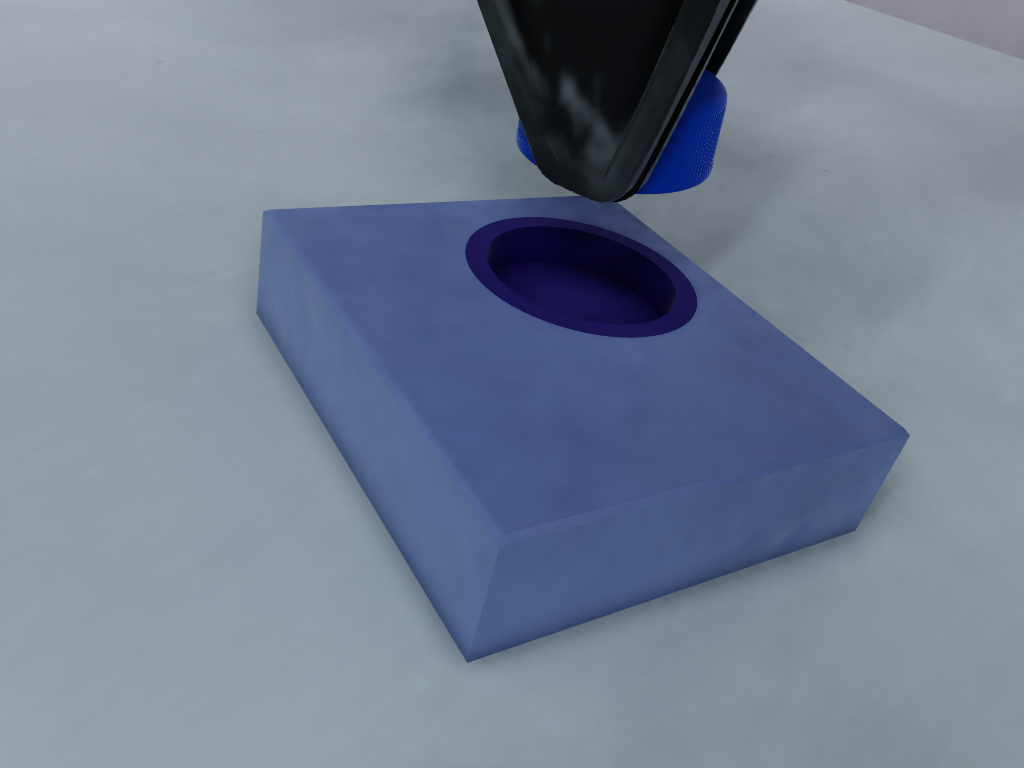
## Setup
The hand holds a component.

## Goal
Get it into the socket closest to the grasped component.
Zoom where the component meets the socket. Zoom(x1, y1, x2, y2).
zoom(360, 80, 770, 490)
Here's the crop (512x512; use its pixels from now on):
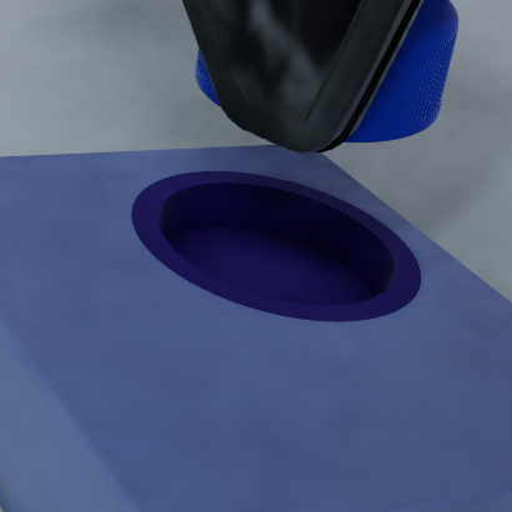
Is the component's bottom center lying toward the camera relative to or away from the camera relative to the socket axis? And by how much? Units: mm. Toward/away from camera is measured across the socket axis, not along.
2.7 mm toward
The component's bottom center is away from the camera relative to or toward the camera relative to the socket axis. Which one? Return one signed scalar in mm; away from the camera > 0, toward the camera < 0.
-2.7
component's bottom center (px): (316, 88)
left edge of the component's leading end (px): (196, 66)
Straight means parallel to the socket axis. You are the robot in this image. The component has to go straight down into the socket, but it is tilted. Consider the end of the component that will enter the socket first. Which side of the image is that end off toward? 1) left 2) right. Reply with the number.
2
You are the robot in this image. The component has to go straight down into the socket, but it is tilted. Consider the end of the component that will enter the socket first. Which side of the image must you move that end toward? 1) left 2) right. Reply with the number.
1
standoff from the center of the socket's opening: 22.6 mm
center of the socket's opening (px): (277, 239)
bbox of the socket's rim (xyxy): [158, 182, 394, 305]
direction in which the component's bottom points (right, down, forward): [-0.11, 0.80, 0.59]
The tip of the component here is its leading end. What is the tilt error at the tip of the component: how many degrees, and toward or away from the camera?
3° away from the camera
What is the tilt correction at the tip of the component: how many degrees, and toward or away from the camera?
3° toward the camera
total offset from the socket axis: 2.7 mm
